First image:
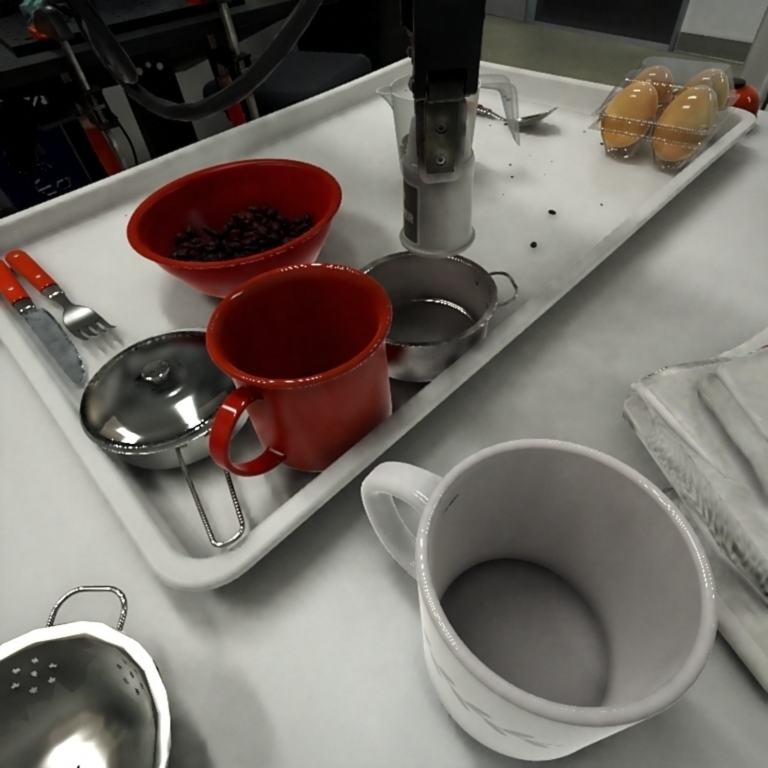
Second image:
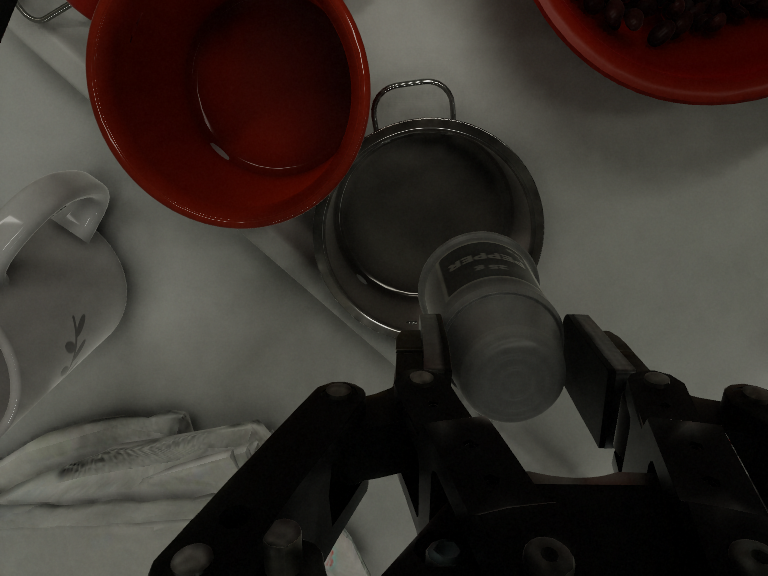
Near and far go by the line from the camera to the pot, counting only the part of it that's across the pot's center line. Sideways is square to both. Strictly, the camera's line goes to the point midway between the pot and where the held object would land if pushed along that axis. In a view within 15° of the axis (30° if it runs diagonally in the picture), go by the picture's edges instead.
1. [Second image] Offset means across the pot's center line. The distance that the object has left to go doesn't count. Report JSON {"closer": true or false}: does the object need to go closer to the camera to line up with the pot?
{"closer": true}

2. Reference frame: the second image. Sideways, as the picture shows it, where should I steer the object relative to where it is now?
Further left

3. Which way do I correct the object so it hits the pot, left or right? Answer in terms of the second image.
left
